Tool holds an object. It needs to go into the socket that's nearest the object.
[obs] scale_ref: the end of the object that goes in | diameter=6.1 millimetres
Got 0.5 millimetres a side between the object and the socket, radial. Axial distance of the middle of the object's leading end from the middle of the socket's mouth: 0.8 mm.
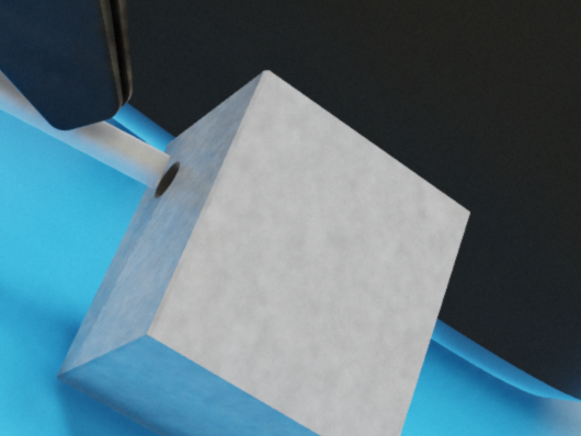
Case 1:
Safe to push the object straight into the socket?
Not yet. Swing the object's tail end 5.0° up in the image and 13.0° towards the camera, pivoting on its leading end. Shift the object 0.6 mm down in the image and 1.7 mm towards the camera. Then push it straight in.
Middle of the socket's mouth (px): (167, 179)
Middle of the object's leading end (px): (163, 172)
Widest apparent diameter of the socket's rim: 44 px
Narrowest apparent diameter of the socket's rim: 10 px
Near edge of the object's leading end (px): (162, 173)
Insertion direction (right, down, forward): [0.79, 0.51, 0.33]
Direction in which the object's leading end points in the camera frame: [0.88, 0.46, 0.11]
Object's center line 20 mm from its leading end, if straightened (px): (57, 104)
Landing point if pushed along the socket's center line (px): (167, 175)
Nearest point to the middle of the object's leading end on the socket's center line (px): (163, 177)
